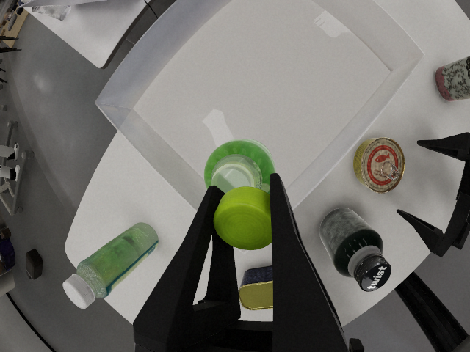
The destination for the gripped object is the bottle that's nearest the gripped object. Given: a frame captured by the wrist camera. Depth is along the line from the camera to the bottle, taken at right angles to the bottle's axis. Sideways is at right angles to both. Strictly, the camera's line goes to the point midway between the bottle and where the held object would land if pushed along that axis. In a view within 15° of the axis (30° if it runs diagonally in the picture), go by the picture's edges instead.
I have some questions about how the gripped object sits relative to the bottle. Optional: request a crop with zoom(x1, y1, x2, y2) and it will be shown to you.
zoom(180, 140, 310, 270)
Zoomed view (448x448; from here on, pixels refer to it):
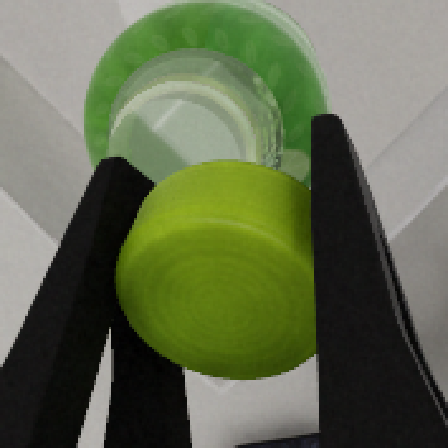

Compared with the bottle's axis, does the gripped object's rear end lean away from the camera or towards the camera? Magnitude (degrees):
Away, 18.5°

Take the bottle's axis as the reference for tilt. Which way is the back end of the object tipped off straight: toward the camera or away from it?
The back end is tipped away from the camera.

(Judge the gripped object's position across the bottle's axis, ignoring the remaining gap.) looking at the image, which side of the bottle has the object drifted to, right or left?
right

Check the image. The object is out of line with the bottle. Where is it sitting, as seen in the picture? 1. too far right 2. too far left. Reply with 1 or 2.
1
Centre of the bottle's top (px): [172, 167]
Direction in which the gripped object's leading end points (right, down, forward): [0.24, -0.46, 0.86]
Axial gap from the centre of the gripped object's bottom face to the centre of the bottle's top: 31.4 mm
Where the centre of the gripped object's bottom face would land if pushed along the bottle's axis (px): [252, 192]
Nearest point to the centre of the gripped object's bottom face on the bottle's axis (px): [134, 218]
